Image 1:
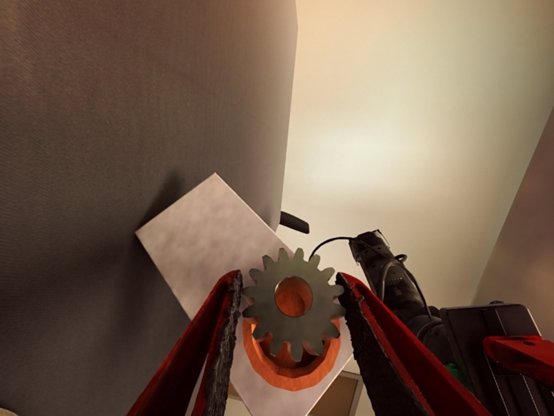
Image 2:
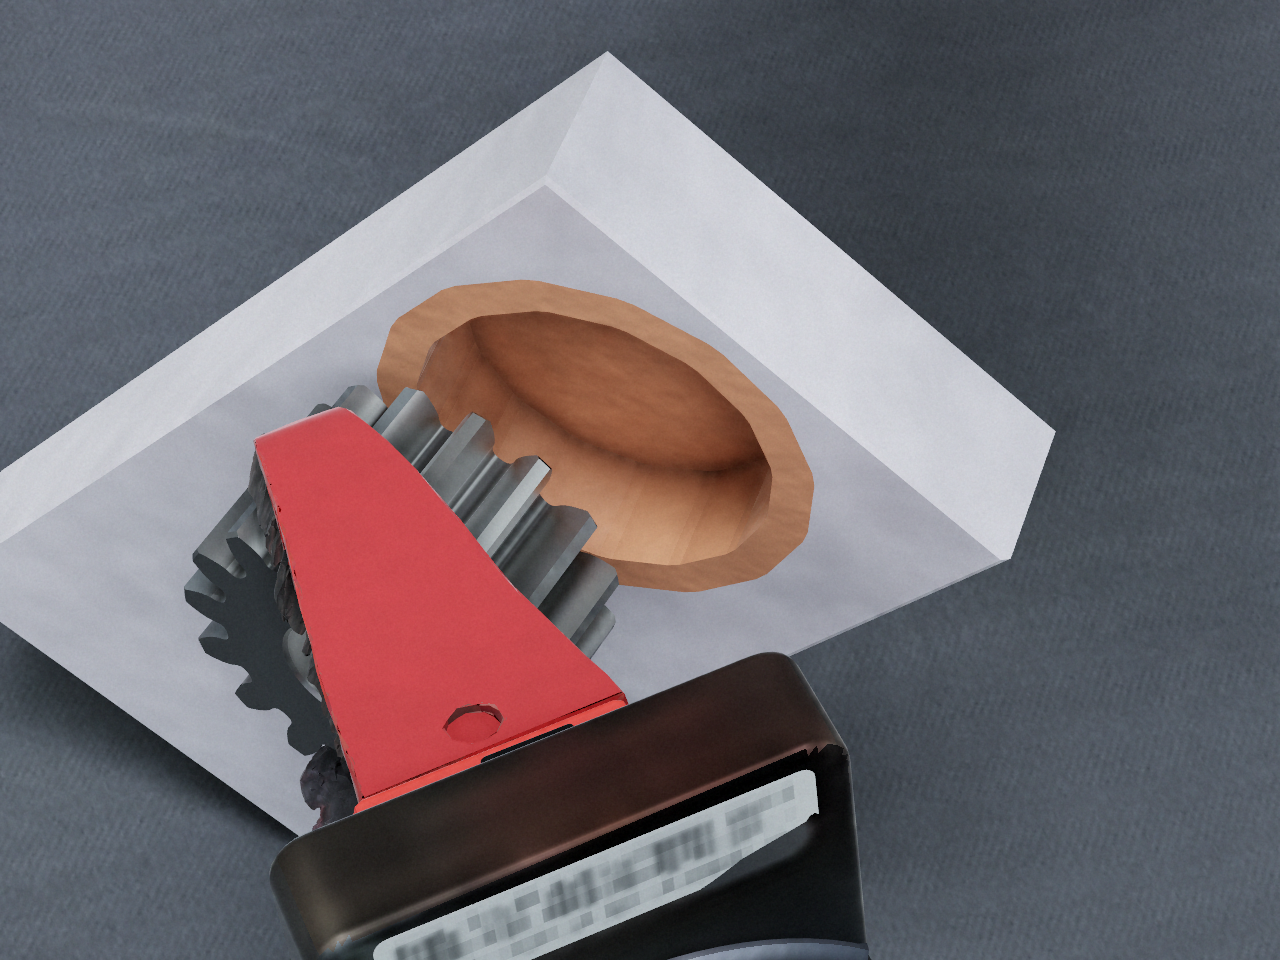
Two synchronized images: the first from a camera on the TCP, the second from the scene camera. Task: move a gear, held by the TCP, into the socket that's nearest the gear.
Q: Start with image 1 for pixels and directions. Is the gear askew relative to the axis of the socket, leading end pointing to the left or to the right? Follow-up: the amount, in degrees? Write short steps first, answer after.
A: Leading end at [290, 306]
20 mm back along its center line: [292, 298]
If it were straight, that would be at [290, 307]
The difference has a component of 3.0 px to the right
At about 2.37 px/mm, that's 3.0 / 2.37 = 1.3 mm
Its rear end leans asin(1.3 / 20) = 4° that way, so its leading end points to the left
Answer: 4° left
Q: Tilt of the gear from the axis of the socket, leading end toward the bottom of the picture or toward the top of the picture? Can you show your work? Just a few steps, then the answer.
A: Leading end at [290, 306]
20 mm back along its center line: [292, 298]
If it were straight, that would be at [290, 307]
The difference has a component of 9.0 px toward the top of the picture
At about 2.62 px/mm, that's 9.0 / 2.62 = 3.4 mm
Its rear end leans asin(3.4 / 20) = 10° that way, so its leading end points toward the bottom of the picture
Answer: down
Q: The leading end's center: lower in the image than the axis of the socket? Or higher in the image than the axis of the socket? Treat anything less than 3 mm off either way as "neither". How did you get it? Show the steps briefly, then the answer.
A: Leading end at [290, 306], socket at [290, 327]
Gap along the axis ≈ 14.8 mm
Pushed straight in, it lands at [290, 305]
Its miss has a component of 22.0 px toward the top of the picture
Scale that way ≈ 2.02 px/mm
Offset = 22.0 / 2.02 = 10.9 mm
Answer: higher
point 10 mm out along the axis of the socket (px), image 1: [290, 330]
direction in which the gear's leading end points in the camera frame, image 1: [0.00, 0.57, 0.82]
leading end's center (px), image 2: [461, 522]
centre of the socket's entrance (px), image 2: [593, 442]
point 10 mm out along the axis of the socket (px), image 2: [563, 507]
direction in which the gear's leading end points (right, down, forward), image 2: [0.49, -0.66, 0.56]
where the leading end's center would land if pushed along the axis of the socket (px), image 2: [506, 427]
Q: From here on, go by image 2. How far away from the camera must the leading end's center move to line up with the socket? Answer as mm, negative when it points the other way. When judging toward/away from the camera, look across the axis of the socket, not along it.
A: -4.5
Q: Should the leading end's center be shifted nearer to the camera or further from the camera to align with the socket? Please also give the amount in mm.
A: 4.5 mm nearer
